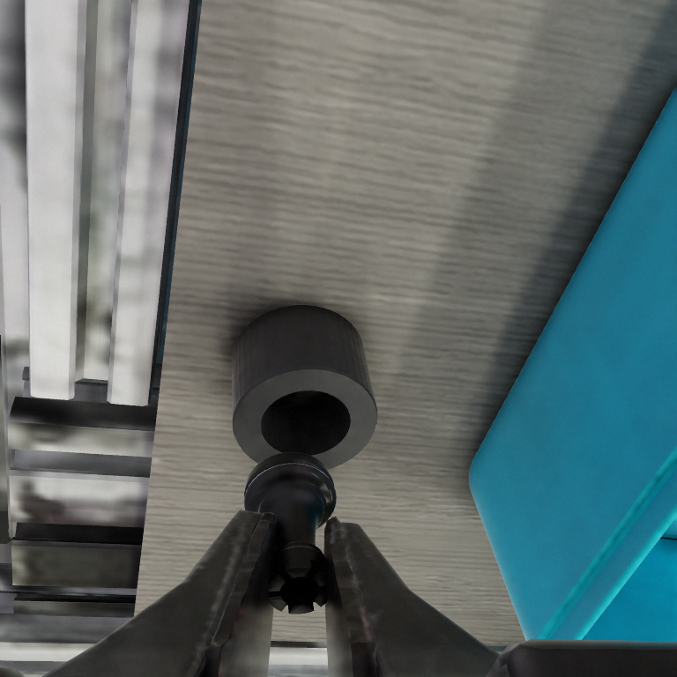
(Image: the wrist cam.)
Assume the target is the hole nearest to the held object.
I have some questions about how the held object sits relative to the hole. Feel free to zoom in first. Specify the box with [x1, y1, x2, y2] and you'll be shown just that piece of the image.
[80, 277, 480, 677]
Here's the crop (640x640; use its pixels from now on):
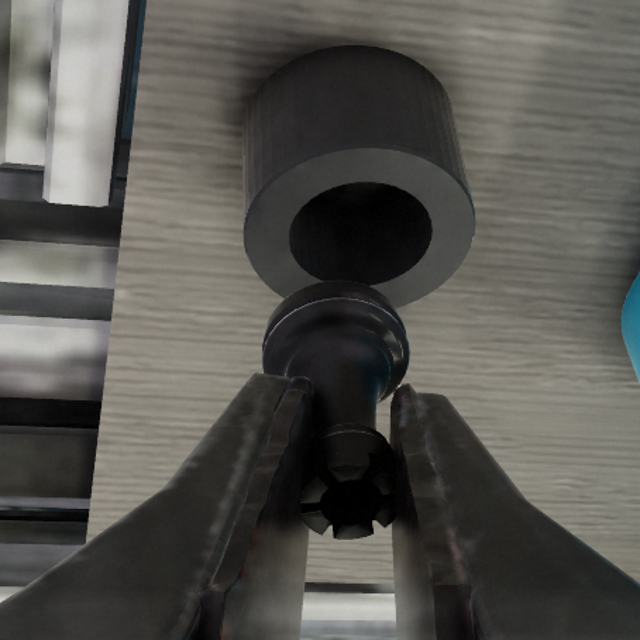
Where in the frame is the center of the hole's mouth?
(360, 236)
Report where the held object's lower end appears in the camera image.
(333, 333)
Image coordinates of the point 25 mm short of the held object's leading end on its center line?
(349, 487)
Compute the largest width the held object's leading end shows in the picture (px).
142 px
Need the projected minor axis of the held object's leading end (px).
109 px
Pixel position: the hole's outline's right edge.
(432, 228)
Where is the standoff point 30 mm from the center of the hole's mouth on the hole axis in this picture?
(381, 417)
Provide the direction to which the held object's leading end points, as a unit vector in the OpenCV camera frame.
[-0.12, -0.49, 0.86]
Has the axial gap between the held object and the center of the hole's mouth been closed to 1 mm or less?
No
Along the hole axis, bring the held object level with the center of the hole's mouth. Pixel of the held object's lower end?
(326, 240)
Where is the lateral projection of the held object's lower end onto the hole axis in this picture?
(371, 329)
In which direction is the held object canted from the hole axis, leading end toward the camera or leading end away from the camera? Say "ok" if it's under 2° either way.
Away
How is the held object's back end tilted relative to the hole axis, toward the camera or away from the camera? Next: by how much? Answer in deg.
Toward, 8°
